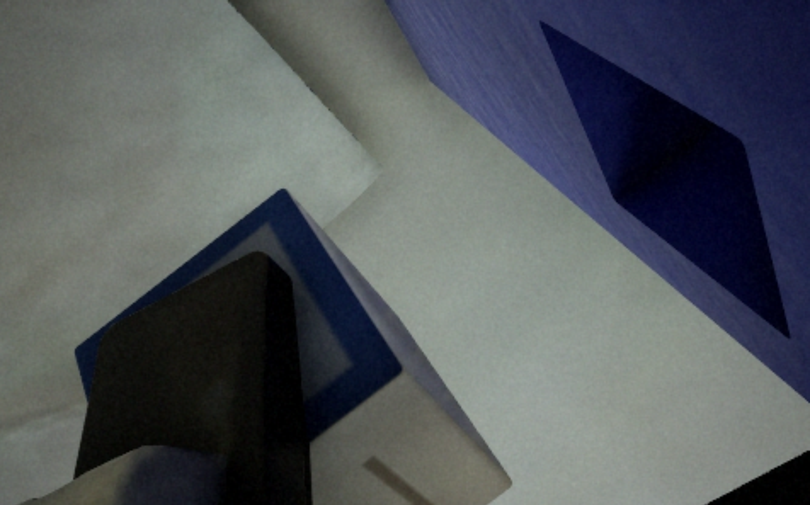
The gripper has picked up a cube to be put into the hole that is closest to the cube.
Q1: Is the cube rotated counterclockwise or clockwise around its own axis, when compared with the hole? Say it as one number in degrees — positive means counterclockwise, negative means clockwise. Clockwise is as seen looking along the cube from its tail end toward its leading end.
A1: -5
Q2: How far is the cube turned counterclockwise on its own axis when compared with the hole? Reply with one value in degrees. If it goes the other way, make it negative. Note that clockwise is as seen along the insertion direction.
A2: -5
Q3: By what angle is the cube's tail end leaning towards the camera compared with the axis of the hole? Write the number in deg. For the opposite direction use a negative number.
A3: -1
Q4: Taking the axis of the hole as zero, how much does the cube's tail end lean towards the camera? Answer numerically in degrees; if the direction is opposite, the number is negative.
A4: -1
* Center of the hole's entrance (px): (662, 177)
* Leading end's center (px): (400, 335)
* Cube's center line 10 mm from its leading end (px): (329, 390)
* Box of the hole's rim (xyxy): [537, 18, 791, 341]
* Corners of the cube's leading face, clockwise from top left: (282, 182), (398, 315), (516, 486), (404, 368)
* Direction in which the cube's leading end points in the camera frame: [0.79, -0.61, -0.04]
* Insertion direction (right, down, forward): [0.80, -0.61, -0.02]
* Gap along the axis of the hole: 33.1 mm
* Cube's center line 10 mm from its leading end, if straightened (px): (329, 390)
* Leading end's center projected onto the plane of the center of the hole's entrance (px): (641, 153)
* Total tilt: 1°
